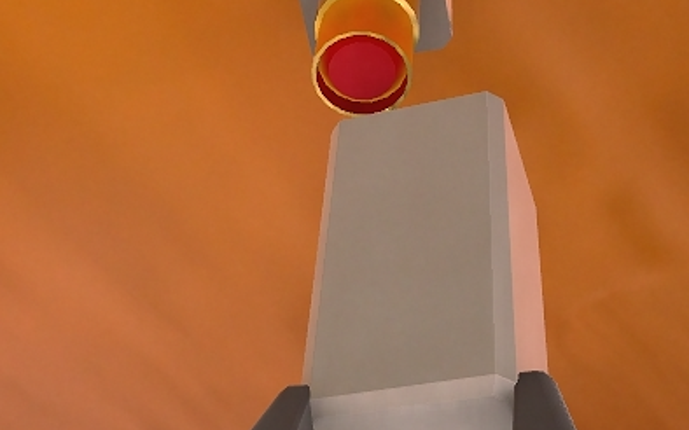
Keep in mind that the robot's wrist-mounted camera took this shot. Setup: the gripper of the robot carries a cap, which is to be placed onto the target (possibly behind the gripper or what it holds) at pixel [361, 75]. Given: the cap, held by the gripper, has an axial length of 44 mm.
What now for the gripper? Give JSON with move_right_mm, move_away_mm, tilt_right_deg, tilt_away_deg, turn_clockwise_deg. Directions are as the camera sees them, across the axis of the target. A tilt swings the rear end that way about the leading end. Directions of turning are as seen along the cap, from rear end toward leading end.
{"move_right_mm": -10.1, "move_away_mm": -5.7, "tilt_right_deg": 0, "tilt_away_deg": -6, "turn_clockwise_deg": 0}
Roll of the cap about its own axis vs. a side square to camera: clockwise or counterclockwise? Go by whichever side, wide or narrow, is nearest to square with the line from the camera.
counterclockwise
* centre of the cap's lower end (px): [435, 171]
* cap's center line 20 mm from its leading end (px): [432, 289]
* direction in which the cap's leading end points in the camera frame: [0.10, -0.61, 0.79]
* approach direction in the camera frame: [0.10, -0.52, 0.85]
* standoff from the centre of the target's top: 13 mm
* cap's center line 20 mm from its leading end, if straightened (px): [433, 274]
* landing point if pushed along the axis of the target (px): [435, 117]
